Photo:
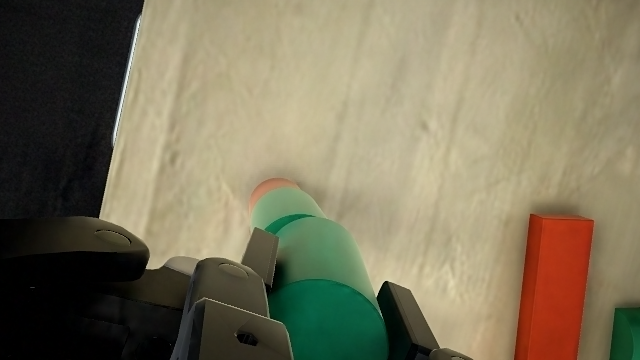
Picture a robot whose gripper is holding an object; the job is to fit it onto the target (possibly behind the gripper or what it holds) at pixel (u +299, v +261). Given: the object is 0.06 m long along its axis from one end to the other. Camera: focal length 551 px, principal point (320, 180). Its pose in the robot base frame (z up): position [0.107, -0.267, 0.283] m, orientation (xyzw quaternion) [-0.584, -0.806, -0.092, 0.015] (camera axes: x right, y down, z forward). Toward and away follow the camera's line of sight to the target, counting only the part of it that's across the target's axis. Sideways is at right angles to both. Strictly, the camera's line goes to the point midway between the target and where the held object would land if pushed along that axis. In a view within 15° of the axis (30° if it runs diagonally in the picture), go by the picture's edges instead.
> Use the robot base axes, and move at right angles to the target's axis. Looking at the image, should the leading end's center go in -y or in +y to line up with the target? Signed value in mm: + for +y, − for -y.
-3.9
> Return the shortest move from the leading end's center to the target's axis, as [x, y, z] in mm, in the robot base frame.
[1.0, -3.9, 0.0]
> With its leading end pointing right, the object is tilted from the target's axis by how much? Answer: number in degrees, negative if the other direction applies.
6
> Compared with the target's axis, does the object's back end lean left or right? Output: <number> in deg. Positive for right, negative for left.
-6
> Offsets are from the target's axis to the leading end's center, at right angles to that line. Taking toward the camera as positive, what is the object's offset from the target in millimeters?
-1.7 mm
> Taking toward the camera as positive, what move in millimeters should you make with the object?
1.7 mm
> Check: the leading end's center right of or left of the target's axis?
right
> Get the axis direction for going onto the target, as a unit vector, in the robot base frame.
[0.00, 0.00, -1.00]
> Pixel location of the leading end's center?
(313, 263)
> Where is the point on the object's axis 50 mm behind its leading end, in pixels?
(315, 331)
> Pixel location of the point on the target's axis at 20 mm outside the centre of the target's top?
(306, 282)
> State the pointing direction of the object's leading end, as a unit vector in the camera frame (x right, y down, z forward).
[-0.02, -0.14, 0.99]
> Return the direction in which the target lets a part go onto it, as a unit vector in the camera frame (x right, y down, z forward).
[-0.13, -0.13, 0.98]
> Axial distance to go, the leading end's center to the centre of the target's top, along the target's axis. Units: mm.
1.8 mm
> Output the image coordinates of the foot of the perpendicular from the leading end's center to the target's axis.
(300, 263)
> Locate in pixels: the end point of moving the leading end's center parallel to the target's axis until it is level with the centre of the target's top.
(312, 262)
